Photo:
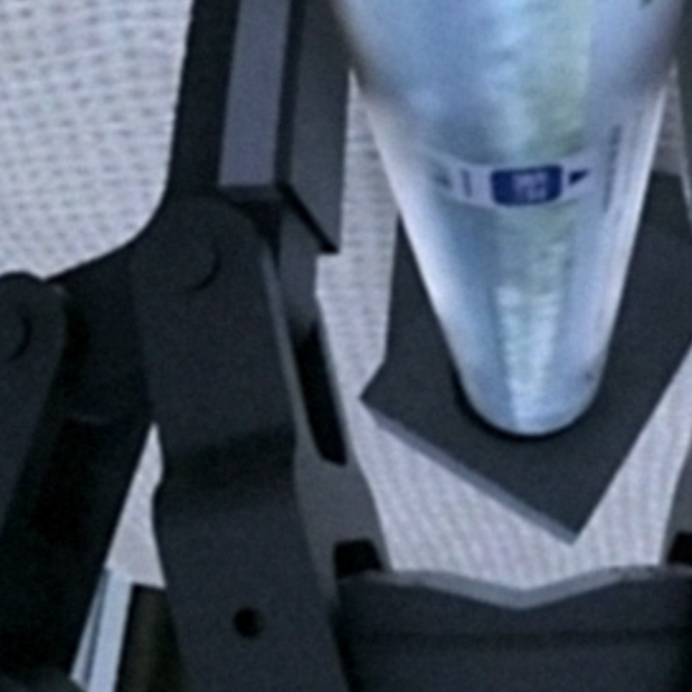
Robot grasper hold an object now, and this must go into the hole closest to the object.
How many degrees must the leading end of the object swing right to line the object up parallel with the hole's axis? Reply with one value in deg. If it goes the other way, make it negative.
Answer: -1
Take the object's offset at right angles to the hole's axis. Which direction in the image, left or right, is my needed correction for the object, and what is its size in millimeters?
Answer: Left, 2 mm
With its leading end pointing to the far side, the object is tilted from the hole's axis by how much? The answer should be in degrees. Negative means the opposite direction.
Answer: 1
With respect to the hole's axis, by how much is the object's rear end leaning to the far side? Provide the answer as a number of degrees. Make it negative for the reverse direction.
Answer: -1
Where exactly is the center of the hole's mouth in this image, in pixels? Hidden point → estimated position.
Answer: (522, 369)
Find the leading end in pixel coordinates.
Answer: (530, 365)
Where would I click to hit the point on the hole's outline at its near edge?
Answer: (521, 443)
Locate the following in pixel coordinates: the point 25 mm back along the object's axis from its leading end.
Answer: (529, 339)
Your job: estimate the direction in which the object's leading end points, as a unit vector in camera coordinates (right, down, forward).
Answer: [0.03, 0.38, 0.92]
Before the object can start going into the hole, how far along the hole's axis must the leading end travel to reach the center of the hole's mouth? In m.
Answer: Unclear from this far: roughly 0.000 to 0.012 m. A closer look would settle it.
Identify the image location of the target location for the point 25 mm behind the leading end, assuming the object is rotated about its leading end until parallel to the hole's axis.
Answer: (531, 338)
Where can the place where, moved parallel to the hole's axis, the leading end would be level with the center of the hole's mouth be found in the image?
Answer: (530, 369)
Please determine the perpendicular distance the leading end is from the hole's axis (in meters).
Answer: 0.002
